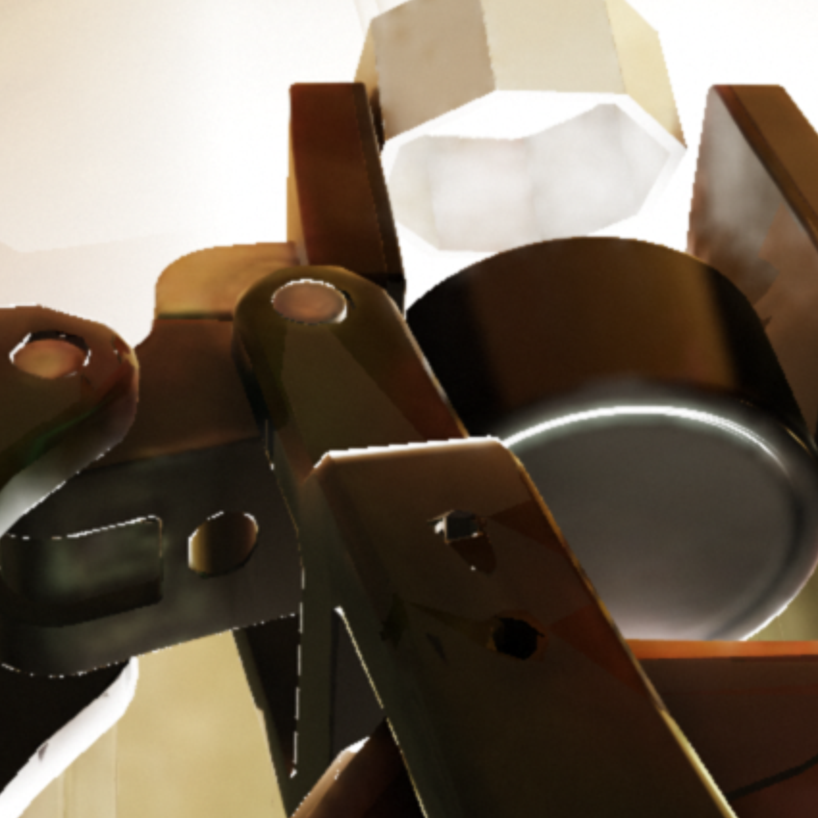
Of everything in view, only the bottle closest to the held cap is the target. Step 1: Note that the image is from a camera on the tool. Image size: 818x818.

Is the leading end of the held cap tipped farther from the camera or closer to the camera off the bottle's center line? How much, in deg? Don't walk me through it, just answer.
Farther, 17°
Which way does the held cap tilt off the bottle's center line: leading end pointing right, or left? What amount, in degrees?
Left, 3°
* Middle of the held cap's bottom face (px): x=562, y=388
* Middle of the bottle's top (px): x=523, y=180
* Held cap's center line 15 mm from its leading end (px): x=600, y=531
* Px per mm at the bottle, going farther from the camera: 5.8
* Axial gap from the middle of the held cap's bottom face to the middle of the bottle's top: 20.8 mm
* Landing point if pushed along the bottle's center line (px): x=525, y=180
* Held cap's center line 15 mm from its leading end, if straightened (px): x=594, y=562
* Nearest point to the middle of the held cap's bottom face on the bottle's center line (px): x=560, y=388
